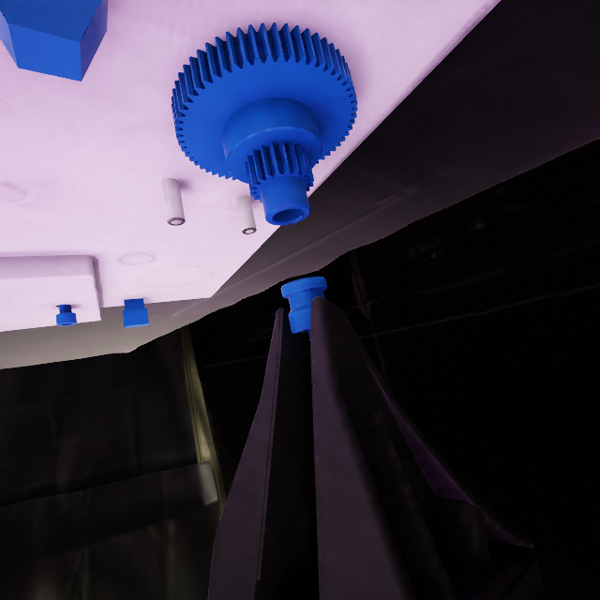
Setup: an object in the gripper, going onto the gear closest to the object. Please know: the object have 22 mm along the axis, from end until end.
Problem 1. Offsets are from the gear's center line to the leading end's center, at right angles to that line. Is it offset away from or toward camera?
Toward

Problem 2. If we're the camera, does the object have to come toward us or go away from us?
away from us

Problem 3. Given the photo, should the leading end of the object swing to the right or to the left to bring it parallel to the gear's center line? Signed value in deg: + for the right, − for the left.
0

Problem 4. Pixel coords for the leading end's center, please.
(303, 282)

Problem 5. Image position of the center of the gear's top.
(288, 216)

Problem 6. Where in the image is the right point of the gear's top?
(311, 211)

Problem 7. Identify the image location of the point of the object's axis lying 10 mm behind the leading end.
(309, 313)

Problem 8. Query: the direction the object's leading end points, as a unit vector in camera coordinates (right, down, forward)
[-0.21, -0.97, 0.14]

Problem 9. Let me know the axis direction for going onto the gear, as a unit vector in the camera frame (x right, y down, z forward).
[-0.20, -0.97, 0.16]

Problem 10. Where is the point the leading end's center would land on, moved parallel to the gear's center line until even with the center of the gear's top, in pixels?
(288, 214)

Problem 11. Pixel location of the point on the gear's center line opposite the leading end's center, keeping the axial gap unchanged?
(302, 283)
